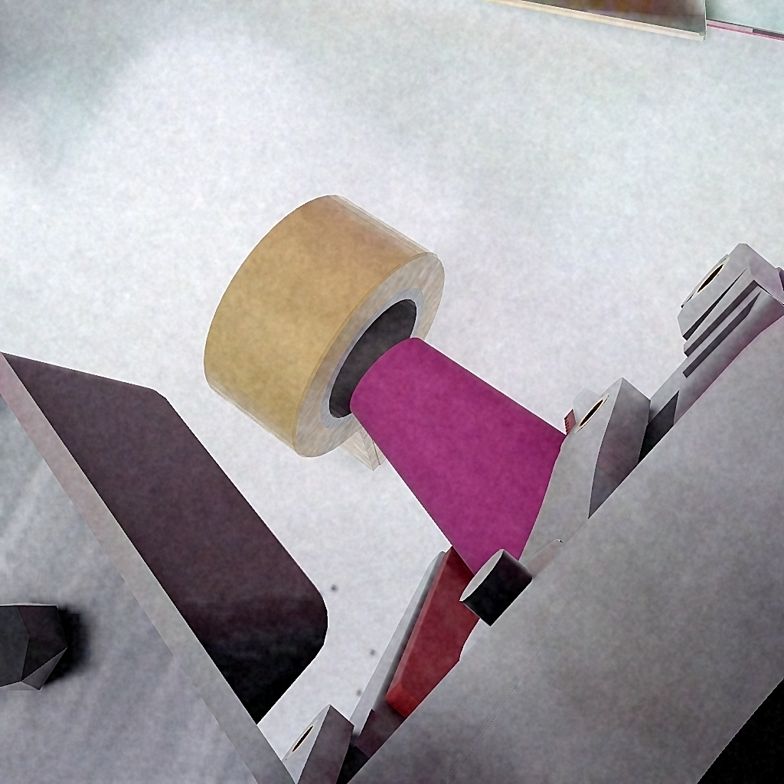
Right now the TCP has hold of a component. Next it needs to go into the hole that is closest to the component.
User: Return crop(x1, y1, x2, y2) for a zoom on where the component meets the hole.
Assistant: crop(240, 220, 620, 600)
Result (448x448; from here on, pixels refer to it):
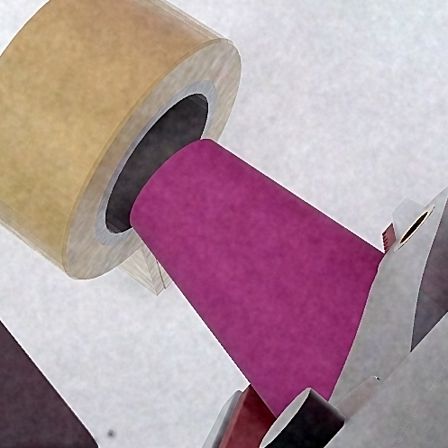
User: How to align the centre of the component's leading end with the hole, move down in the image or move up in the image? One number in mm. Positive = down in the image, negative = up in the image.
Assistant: -1
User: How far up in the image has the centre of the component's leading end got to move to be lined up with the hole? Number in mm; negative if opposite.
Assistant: 1
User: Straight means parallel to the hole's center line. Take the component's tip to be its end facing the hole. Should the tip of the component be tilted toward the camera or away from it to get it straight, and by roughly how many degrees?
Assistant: Toward the camera, 4°
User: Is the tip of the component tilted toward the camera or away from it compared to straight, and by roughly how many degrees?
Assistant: Away from the camera, 4°
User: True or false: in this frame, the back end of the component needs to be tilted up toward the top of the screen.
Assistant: True
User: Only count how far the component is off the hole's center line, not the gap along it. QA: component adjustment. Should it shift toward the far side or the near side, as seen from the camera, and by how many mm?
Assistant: Far side, 2 mm
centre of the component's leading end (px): [173, 184]
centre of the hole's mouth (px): [158, 164]
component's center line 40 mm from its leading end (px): [336, 335]
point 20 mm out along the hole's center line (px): [245, 224]
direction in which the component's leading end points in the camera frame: [-0.69, -0.64, 0.34]
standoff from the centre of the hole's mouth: 5 mm
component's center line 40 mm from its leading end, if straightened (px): [358, 311]
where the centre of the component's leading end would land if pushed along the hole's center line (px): [151, 169]
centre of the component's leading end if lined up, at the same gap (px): [180, 179]
